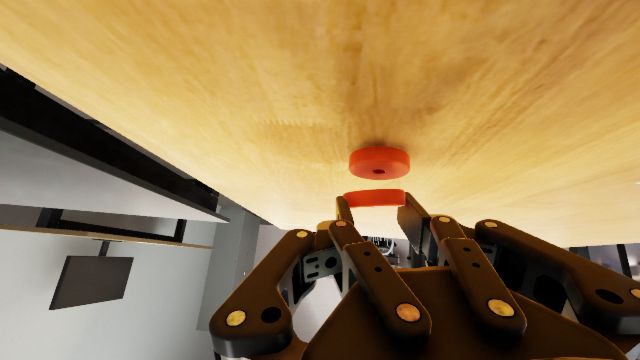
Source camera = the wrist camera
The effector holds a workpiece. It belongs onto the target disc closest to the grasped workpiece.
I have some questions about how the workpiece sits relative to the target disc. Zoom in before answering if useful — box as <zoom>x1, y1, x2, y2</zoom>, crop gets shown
<zoom>310, 120, 450, 260</zoom>
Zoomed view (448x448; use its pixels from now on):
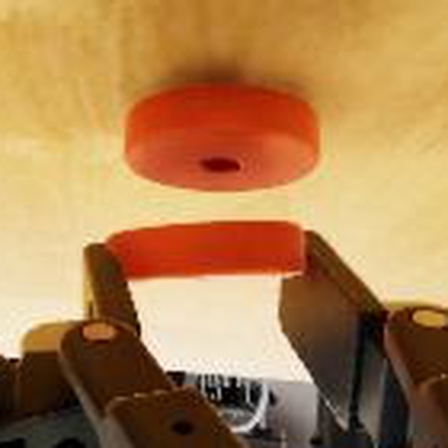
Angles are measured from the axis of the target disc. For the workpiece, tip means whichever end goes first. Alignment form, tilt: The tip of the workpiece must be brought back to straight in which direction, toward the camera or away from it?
The tip must be brought back 10° away from the camera.
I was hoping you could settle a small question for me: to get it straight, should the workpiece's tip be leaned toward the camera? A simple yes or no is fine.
No
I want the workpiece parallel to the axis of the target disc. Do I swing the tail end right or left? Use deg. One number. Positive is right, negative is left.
-5
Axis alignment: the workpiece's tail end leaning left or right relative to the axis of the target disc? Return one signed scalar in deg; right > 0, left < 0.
5
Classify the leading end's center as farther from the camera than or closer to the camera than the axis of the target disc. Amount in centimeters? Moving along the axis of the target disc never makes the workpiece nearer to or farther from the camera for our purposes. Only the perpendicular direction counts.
farther, 0.2 cm
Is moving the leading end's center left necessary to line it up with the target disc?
no
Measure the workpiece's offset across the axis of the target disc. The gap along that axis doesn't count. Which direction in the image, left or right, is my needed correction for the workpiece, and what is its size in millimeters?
Right, 3 mm
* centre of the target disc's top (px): [219, 165]
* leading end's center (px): [201, 230]
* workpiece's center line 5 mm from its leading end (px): [203, 255]
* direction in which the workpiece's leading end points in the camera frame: [-0.04, -0.99, 0.14]
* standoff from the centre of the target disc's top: 1.3 cm
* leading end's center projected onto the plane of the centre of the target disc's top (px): [203, 169]
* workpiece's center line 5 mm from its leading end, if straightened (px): [201, 255]
